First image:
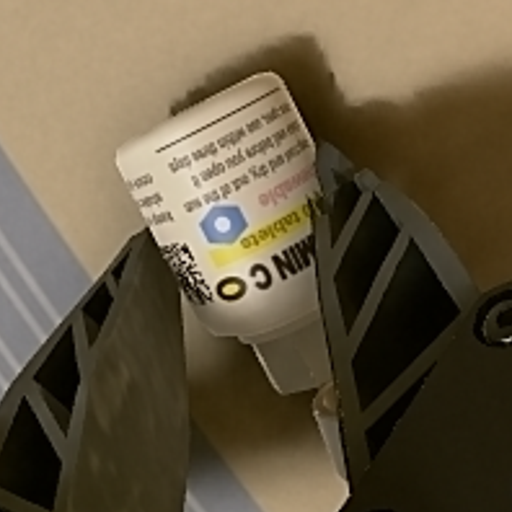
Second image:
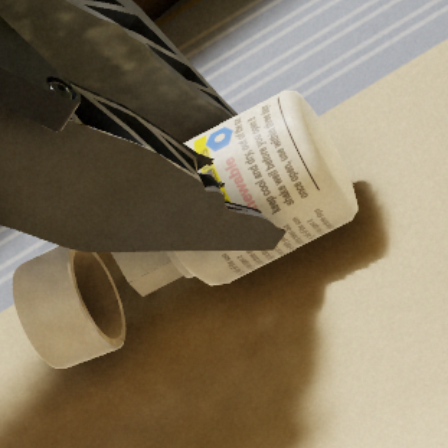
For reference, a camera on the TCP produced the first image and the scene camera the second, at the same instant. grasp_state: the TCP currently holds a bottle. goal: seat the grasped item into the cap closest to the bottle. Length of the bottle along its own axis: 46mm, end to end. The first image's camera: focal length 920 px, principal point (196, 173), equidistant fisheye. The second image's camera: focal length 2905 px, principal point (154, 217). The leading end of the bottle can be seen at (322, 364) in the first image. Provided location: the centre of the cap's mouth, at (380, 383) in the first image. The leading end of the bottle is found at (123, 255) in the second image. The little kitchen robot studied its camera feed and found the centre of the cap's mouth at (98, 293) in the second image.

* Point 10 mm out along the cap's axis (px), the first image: (362, 327)
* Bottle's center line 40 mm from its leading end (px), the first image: (208, 140)
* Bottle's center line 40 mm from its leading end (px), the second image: (302, 163)
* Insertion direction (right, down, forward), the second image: [-0.88, 0.37, 0.31]
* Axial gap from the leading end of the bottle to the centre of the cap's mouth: 5.7 mm
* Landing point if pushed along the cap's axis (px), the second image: (98, 266)
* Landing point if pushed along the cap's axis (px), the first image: (333, 396)

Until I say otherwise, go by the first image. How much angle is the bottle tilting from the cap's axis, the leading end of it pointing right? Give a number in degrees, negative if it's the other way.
8

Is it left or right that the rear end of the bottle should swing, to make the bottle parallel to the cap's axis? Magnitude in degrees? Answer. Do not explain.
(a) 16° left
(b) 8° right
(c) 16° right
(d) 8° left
b

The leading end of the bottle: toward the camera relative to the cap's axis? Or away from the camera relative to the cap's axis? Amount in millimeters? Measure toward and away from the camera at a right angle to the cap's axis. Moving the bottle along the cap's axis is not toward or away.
Away, 1.2 mm

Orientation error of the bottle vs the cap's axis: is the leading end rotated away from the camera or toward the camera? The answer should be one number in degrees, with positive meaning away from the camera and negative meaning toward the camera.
-1

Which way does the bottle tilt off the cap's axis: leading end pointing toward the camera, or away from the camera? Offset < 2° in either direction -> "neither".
neither
